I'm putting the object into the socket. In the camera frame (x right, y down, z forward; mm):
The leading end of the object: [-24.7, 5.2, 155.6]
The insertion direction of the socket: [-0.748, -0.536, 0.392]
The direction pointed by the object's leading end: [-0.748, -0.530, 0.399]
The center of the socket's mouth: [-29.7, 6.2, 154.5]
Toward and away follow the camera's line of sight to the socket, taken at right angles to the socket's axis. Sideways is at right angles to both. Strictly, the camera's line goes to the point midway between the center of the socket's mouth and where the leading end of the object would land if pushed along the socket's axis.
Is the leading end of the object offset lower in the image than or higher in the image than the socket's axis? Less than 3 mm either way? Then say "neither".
Higher
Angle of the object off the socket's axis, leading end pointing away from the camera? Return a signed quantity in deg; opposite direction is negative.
0
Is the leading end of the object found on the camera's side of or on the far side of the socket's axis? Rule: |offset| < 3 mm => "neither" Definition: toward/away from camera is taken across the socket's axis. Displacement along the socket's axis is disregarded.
neither
